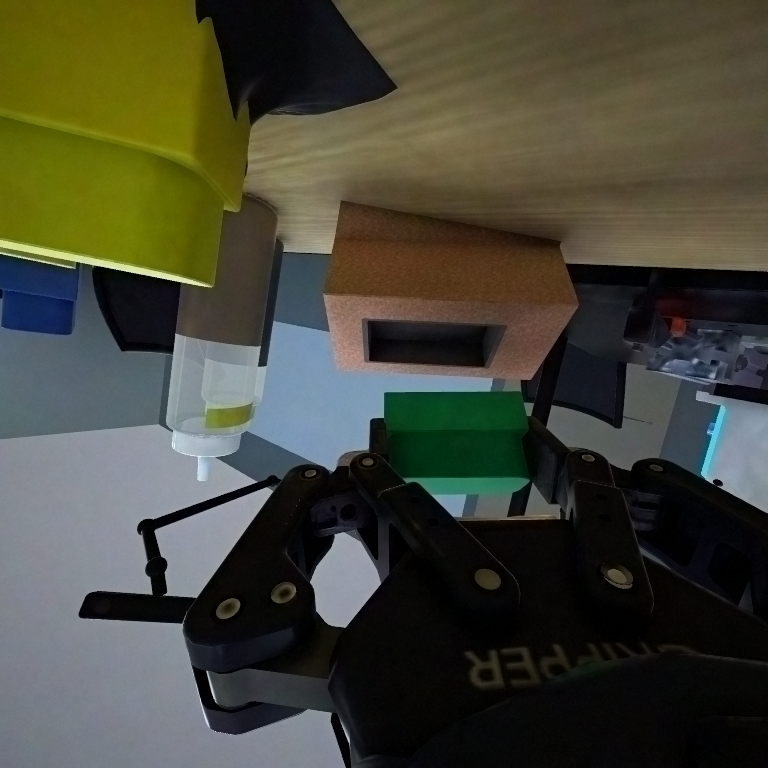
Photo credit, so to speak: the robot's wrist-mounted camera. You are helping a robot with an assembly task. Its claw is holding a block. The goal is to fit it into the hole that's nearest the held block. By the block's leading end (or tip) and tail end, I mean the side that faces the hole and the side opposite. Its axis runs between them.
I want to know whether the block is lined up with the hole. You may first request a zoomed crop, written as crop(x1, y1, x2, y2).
crop(310, 310, 560, 560)
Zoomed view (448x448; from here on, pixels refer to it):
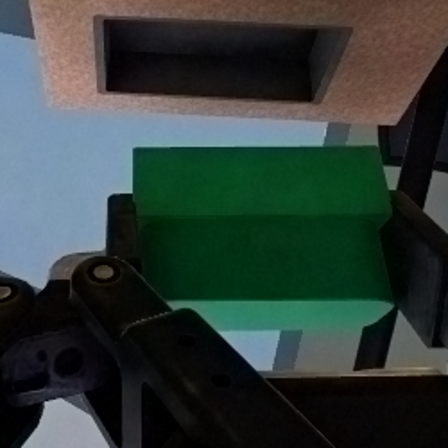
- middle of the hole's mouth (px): [215, 63]
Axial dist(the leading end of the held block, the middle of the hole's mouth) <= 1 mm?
no
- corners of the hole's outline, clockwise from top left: [102, 18], [343, 30], [312, 102], [105, 91]
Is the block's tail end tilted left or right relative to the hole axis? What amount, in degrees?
right, 3°
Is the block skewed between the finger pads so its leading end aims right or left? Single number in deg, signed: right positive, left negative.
1
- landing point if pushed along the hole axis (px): [242, 82]
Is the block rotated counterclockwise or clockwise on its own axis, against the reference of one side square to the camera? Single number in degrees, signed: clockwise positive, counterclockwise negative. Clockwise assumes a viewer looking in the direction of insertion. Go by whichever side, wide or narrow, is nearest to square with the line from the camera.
11
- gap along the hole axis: 31.8 mm
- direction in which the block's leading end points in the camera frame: [-0.01, -0.86, 0.51]
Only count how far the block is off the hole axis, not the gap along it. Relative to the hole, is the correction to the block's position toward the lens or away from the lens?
Toward the lens
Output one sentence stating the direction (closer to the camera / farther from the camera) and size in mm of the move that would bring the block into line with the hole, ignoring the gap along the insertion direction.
Move it 9.8 mm closer to the camera.
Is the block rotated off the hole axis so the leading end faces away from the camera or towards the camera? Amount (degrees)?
towards, 3°
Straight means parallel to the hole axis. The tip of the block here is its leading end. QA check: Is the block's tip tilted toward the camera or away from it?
The tip is tilted 3° toward the camera.
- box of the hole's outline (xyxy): [102, 18, 343, 102]
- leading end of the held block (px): [246, 174]
